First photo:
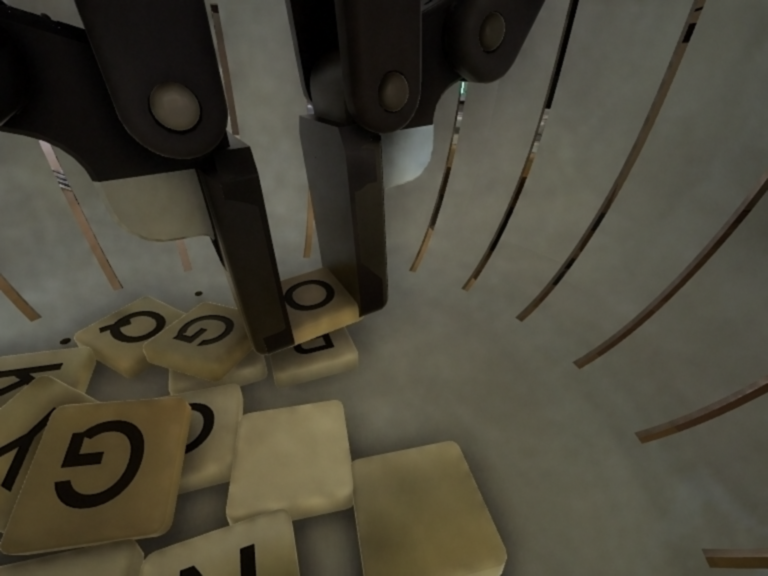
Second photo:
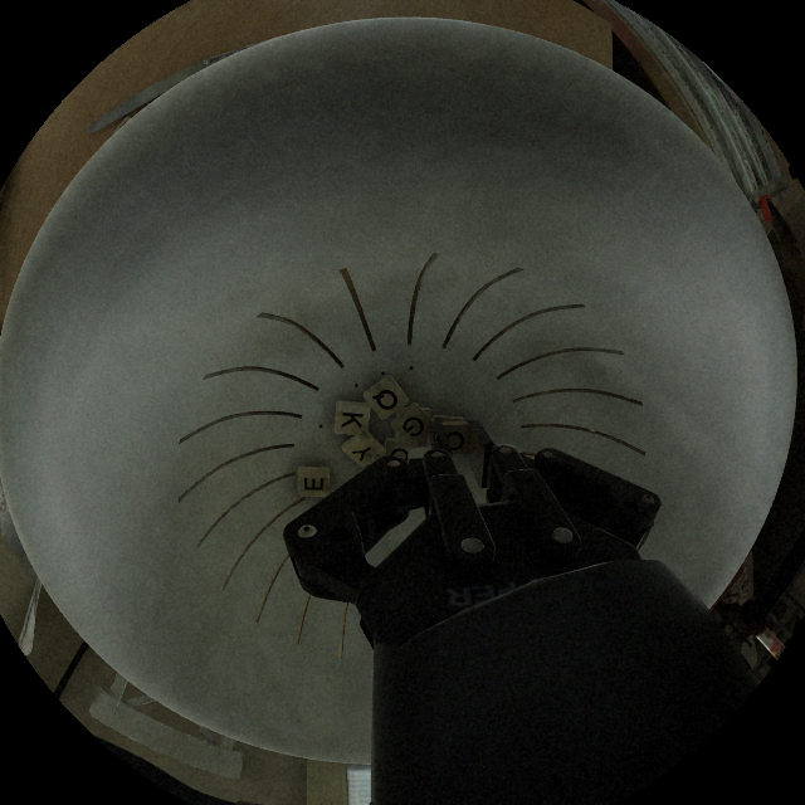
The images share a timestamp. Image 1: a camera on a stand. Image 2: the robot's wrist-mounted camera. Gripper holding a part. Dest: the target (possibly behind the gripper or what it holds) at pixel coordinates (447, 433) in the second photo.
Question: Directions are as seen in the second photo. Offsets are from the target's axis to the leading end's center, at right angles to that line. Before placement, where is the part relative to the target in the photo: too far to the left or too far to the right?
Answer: It's too far to the right.
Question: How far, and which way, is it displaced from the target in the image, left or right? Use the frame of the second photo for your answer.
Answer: 1.4 mm right
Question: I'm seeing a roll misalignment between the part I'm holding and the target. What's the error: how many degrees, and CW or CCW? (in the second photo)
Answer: 8° CCW
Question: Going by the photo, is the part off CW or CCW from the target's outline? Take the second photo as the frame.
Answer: It's off 8° CCW.
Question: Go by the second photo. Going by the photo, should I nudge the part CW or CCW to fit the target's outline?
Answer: Nudge it 8° CW.
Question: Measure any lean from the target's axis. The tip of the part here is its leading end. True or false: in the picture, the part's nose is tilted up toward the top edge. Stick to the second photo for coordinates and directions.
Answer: True
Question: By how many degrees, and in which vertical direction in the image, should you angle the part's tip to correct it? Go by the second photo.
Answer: 2° down
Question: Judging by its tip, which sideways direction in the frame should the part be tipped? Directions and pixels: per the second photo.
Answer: Left
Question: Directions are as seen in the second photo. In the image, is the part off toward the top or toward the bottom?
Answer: Top
